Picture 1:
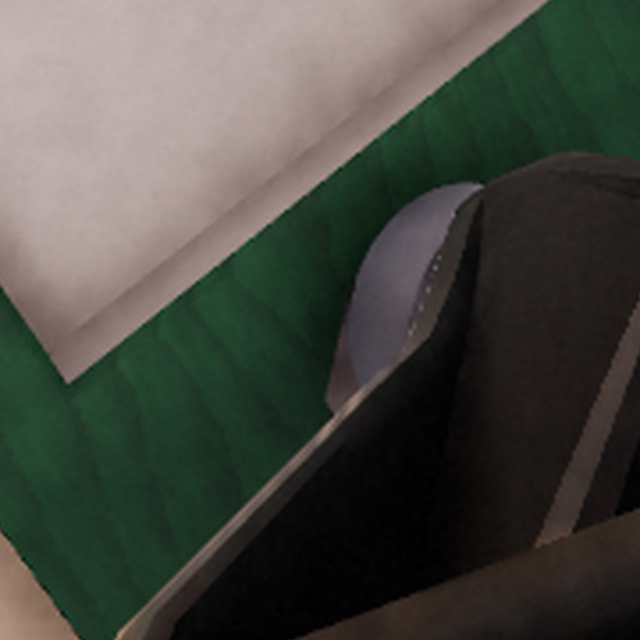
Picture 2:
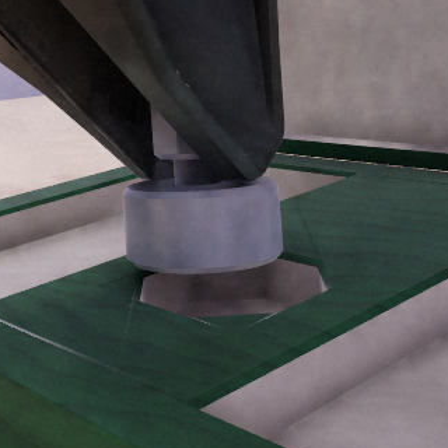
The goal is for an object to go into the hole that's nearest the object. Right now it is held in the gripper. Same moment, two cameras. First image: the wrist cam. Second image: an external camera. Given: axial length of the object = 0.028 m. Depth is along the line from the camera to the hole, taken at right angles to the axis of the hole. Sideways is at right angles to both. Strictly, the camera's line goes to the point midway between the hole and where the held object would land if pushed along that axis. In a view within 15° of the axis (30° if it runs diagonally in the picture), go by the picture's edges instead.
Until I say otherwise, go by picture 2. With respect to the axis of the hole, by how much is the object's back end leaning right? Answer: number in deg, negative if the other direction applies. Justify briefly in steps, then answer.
Leading end at [204, 258]
10 mm back along its center line: [200, 198]
If it were straight, that would be at [198, 199]
The difference has a component of 1.1 px right
At about 6.01 px/mm, that's 1.1 / 6.01 = 0.2 mm
Its back end leans asin(0.2 / 10) = 1° that way, so its leading end points left
Final answer: +1
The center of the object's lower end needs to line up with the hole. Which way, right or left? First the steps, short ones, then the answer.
Leading end at [204, 258], hole at [230, 279]
Gap along the axis ≈ 2.2 mm
Pushed straight in, it lands at [205, 271]
Its miss has a component of 23.4 px left
Scale that way ≈ 6.12 px/mm
Offset = 23.4 / 6.12 = 3.8 mm
Final answer: right
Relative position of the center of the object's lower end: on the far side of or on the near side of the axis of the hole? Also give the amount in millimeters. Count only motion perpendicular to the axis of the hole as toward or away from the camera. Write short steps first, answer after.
Picture 2: leading end at [204, 258], hole at [230, 279]
Picture 1: leading end at [451, 309], hole at [460, 348]
Let g be the gap along the axis, d the offset away from picture 2's camera, and s the offset to the right in picture 2
s ≈ -3.8 mm
In picture 2 it looks 3.6 mm out along the axis: 0.94 g + 0.33 d = 3.6
In picture 1 it looks -2.9 mm across the axis (down is positive): -0.94 d - 0.35 s = -2.9
Solving: g = 2.3 mm, d = 4.5 mm
Final answer: 4.5 mm to the far side
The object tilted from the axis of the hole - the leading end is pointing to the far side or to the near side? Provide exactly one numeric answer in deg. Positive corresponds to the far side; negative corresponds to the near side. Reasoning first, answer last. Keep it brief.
Leading end at [204, 258]
10 mm back along its center line: [200, 198]
If it were straight, that would be at [198, 199]
The difference has a component of 1.7 px to the far side
At about 1.48 px/mm, that's 1.7 / 1.48 = 1.1 mm
Its back end leans asin(1.1 / 10) = 6° that way, so its leading end points to the near side
Final answer: -6
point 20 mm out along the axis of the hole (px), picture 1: [572, 411]
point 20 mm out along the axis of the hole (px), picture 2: [218, 157]
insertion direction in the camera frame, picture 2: [0.10, 0.99, 0.06]
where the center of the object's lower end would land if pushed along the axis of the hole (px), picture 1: [440, 303]
